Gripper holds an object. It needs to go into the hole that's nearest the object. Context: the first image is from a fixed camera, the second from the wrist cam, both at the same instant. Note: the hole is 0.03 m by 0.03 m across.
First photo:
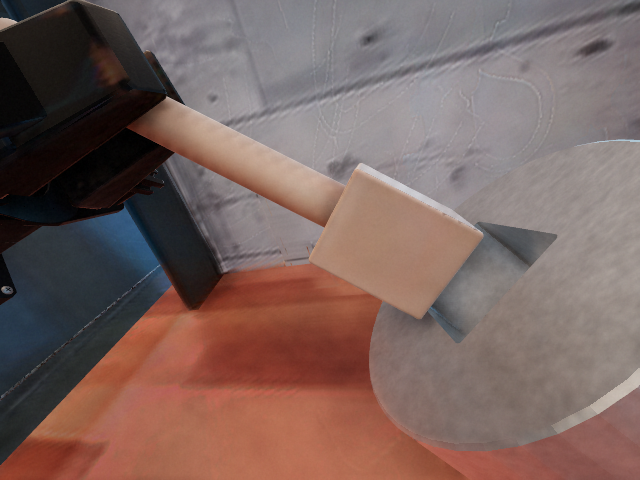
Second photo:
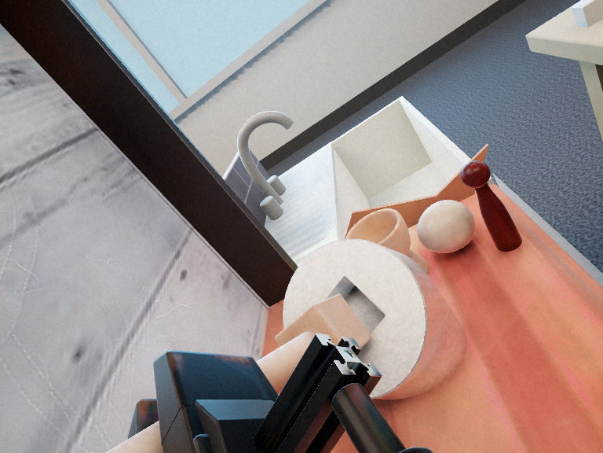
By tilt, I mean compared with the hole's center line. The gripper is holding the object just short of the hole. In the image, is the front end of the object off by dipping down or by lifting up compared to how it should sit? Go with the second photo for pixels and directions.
up
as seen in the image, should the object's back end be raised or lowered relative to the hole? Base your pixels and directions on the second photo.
it should be raised.
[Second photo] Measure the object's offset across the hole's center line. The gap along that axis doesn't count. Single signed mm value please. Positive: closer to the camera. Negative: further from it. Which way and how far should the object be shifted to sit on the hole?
3.7
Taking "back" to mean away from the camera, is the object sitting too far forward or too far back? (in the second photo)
too far back
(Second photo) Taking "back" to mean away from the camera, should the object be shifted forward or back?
forward
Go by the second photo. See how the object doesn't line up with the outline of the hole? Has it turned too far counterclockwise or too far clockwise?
clockwise
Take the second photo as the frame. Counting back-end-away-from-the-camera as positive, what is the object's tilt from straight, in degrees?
-4 degrees
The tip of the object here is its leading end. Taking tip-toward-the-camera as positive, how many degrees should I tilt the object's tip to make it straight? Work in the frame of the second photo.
4 degrees
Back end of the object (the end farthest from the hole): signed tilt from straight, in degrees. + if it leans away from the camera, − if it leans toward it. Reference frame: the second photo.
-4°
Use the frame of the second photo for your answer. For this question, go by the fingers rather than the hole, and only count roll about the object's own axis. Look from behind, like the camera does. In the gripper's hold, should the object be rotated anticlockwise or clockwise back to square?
It should be rotated anticlockwise by 18 degrees.
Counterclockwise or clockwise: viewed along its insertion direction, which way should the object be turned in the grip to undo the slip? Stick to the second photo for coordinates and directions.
It should be turned counterclockwise in the grip.
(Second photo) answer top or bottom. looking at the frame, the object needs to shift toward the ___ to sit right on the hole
top
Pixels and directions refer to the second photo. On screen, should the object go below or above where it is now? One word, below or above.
above
